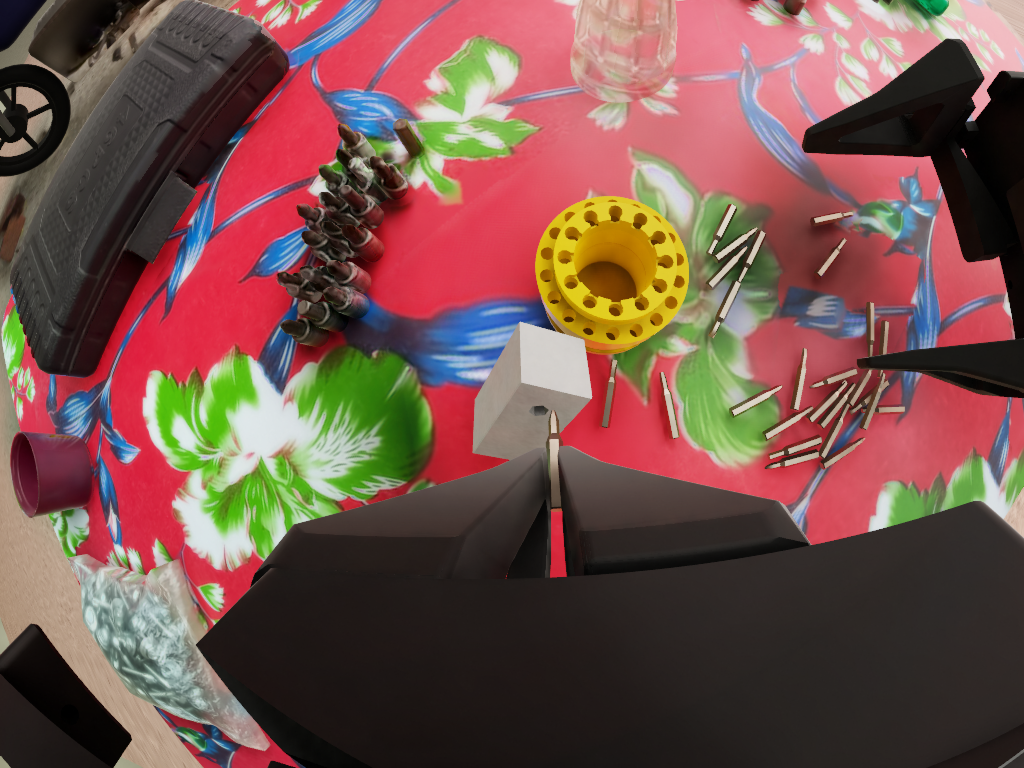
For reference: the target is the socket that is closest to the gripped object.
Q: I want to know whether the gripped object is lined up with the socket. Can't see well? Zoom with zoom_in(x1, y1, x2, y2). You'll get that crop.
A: zoom_in(450, 330, 660, 540)
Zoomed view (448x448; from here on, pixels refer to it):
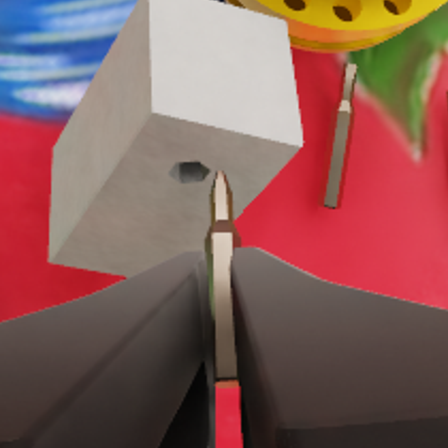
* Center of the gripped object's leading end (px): (220, 172)
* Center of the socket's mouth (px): (189, 172)
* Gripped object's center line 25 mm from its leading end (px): (227, 367)
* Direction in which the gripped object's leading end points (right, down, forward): [0.00, -0.87, 0.49]
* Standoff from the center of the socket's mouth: 4.7 mm
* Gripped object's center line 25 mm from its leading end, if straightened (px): (232, 358)
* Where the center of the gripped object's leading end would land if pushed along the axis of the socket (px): (217, 141)
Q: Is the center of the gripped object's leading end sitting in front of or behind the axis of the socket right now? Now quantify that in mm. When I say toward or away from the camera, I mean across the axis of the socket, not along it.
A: In front, 6.8 mm
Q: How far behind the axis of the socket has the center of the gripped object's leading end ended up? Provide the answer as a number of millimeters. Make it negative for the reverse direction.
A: -6.8
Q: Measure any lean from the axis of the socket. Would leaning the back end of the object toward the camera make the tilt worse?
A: No
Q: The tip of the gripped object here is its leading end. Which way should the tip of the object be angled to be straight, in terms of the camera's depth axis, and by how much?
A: Away from the camera, 7.5°
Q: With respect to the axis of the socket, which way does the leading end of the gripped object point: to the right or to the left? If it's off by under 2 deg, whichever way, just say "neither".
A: neither
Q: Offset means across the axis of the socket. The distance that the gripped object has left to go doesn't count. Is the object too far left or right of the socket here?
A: right
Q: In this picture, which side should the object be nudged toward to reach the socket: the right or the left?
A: It should be nudged toward the left.
